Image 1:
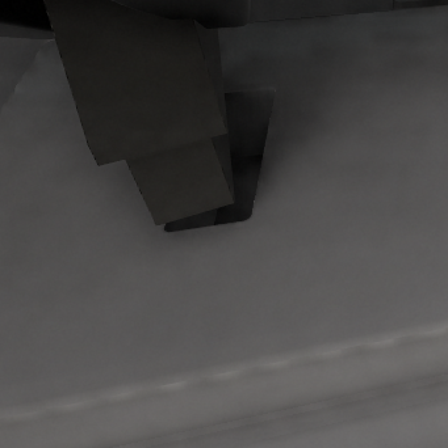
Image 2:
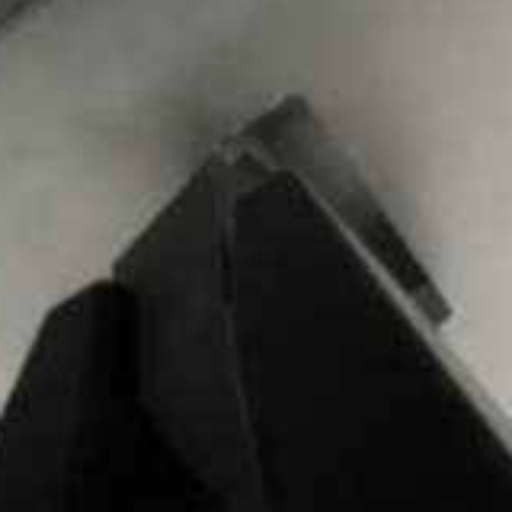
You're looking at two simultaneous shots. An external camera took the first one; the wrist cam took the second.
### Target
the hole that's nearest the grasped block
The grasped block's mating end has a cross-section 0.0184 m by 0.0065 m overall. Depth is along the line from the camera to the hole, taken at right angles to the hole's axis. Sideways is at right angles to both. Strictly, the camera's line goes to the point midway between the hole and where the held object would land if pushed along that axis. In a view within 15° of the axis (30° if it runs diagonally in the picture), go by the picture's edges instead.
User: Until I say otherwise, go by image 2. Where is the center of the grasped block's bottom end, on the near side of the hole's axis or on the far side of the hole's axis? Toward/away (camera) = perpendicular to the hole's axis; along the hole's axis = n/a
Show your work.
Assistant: Image 2: leading end at x=314, y=271, hole at x=334, y=232
Image 1: leading end at x=193, y=150, hole at x=225, y=150
Let g be the gap along the axis, d the offset away from image 2's camera, and s the offset to the right in image 2
s ≈ -0.4 mm
In image 2 it looks 3.1 mm out along the axis: 0.34 g + 0.94 d + 0.01 s = 3.1
In image 1 it looks 1.1 mm out along the axis: 0.74 g - 0.17 d - 0.65 s = 1.1
Solving: g = 1.7 mm, d = 2.7 mm
Final answer: Far side

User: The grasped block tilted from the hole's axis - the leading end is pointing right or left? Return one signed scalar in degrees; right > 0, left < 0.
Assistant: +2

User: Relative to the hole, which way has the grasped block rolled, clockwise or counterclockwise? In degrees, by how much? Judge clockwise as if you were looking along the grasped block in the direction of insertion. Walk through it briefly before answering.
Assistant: Across its leading end, its midline runs from x=216, y=182 to x=409, y=358
Matched to the hole, that would run from x=238, y=164 to x=387, y=375
So it's rolled about 13° counterclockwise
Final answer: 13 deg counterclockwise

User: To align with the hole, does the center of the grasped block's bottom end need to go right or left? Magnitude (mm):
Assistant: 0.4 mm right

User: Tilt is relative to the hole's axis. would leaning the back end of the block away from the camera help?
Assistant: yes

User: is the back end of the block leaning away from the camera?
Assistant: no
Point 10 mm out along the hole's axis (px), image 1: x=198, y=80
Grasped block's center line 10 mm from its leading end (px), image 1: x=164, y=74
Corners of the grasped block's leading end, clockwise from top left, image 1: x=158, y=106, x=223, y=91, x=235, y=202, x=155, y=226
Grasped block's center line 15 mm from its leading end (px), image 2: x=276, y=346
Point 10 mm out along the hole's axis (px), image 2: x=317, y=281
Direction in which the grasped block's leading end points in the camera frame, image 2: [0.09, -0.33, 0.94]
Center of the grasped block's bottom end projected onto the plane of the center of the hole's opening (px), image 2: x=317, y=263
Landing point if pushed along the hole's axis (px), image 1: x=198, y=162

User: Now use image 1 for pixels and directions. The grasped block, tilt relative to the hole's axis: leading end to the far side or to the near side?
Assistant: Near side

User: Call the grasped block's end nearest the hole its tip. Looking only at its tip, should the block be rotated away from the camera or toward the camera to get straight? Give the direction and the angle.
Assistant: Away from the camera, 3°
